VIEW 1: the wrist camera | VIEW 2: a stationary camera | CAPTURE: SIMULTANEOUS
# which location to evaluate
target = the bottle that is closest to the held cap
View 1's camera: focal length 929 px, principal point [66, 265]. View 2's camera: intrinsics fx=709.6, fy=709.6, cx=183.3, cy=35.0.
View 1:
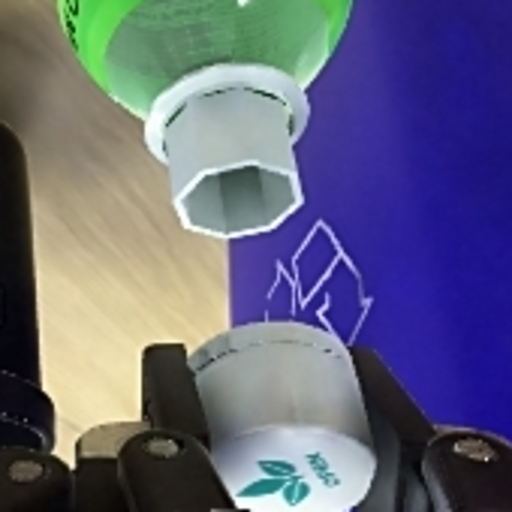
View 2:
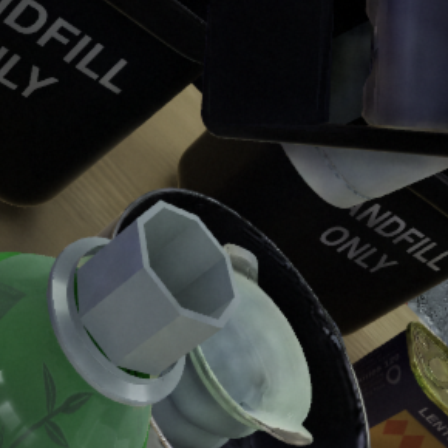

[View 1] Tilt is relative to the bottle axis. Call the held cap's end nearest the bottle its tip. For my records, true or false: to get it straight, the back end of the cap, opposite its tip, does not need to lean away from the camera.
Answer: False

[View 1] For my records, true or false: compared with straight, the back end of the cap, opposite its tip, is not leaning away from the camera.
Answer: True

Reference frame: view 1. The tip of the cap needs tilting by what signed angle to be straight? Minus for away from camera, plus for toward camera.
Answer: +13.1°

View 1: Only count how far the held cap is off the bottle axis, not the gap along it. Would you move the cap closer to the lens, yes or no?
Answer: Yes
